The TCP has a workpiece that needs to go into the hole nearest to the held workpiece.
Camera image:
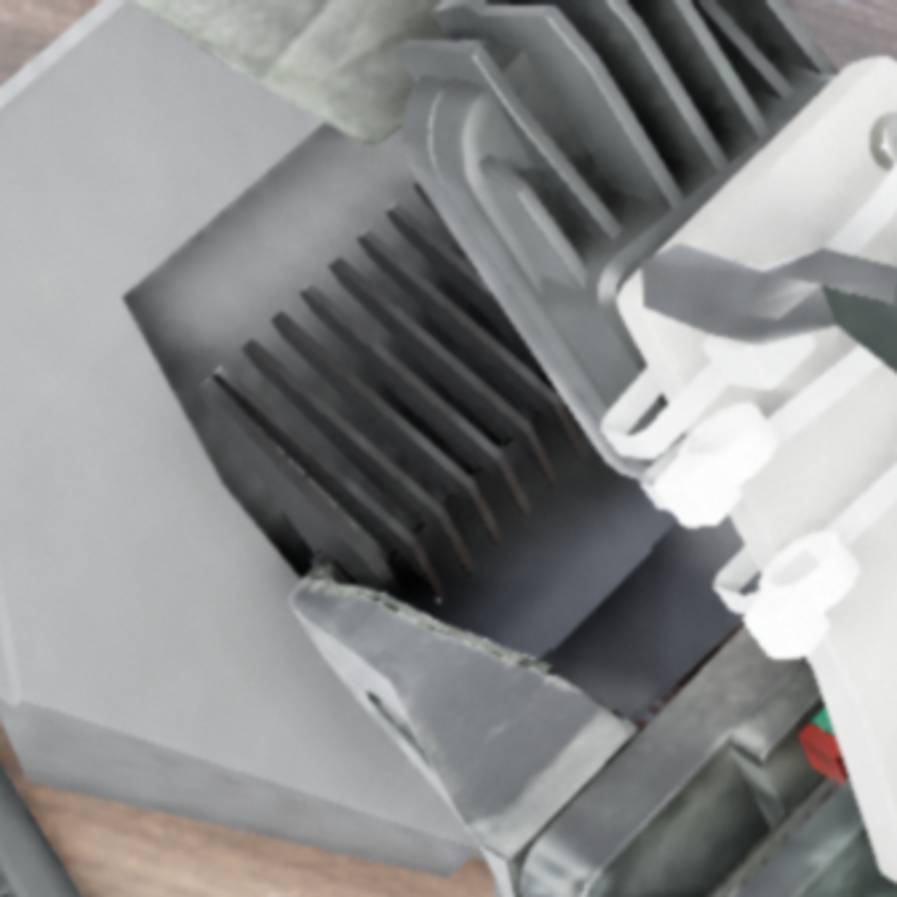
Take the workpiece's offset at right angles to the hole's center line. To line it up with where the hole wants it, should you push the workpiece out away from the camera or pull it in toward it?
Pull in
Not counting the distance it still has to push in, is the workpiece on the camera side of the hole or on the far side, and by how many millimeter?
On the far side, 5.9 mm.
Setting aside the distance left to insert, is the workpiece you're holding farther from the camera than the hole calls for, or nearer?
Farther
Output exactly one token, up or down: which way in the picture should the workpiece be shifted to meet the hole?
up
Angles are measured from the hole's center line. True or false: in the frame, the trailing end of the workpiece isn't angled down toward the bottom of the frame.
True
